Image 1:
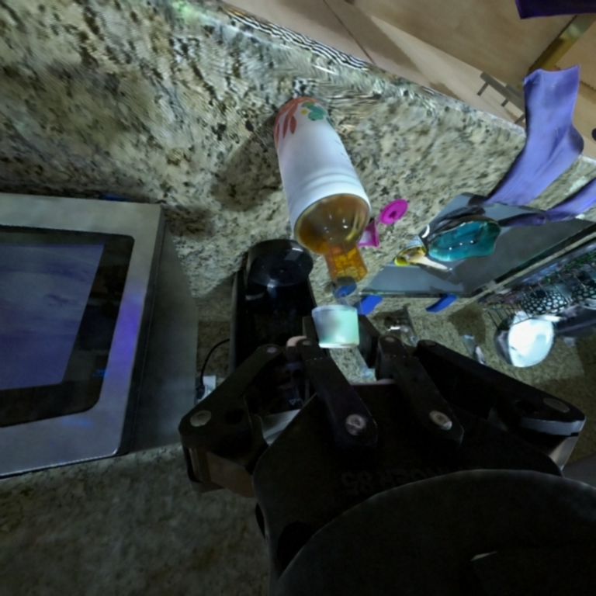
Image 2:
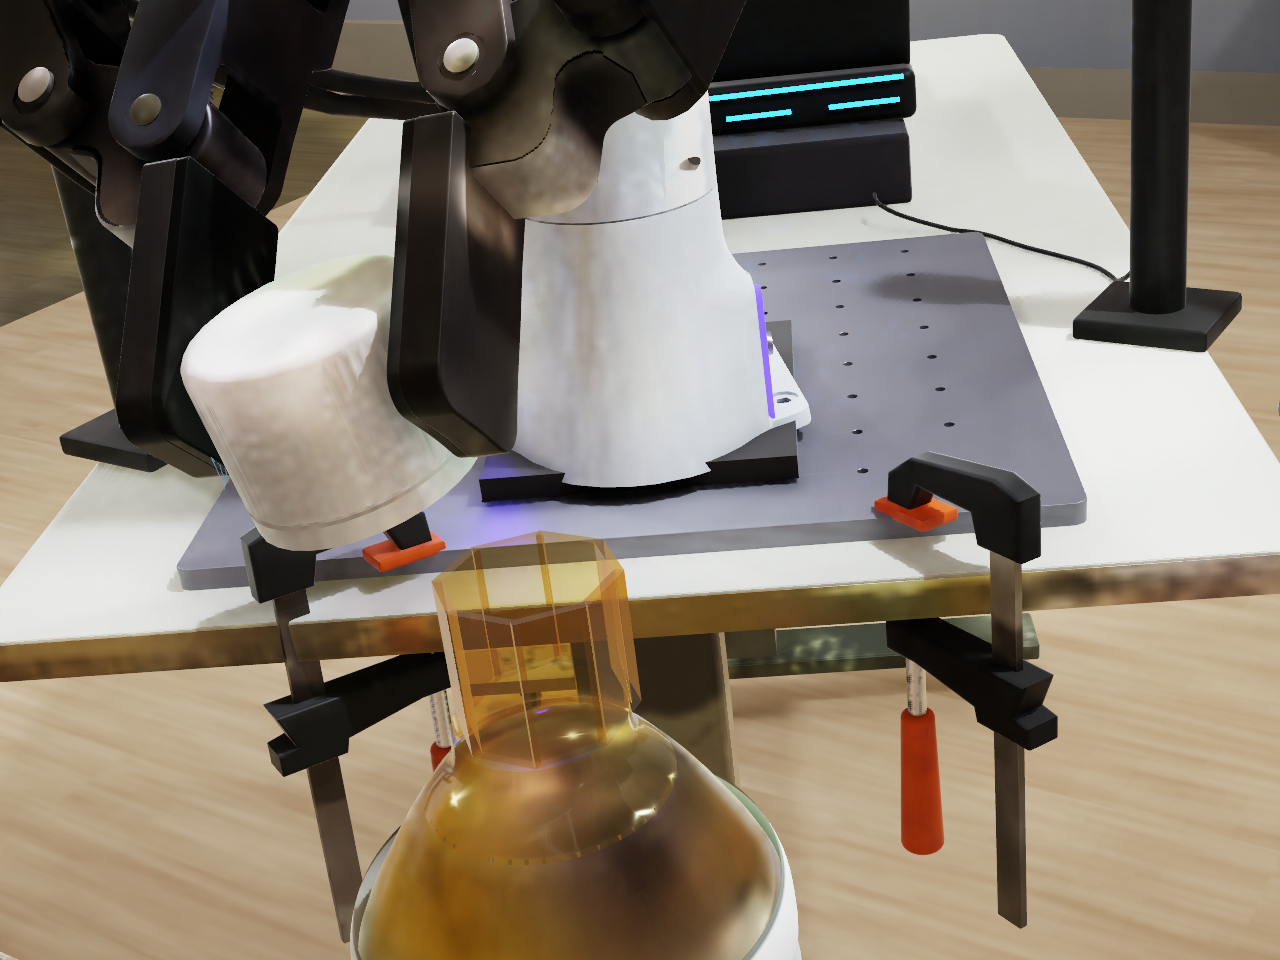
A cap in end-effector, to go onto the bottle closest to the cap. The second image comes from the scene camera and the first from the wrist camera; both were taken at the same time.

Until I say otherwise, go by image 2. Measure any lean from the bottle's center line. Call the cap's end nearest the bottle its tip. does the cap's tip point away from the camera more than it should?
yes
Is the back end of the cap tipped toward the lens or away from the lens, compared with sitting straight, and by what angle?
Toward the lens, 4.3°
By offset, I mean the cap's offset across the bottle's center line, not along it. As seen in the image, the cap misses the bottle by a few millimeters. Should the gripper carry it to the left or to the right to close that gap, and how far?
To the right, 18 mm
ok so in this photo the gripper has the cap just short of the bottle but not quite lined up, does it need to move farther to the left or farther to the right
farther to the right
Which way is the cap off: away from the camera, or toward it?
toward
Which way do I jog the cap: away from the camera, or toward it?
away
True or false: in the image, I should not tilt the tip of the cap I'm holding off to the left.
False
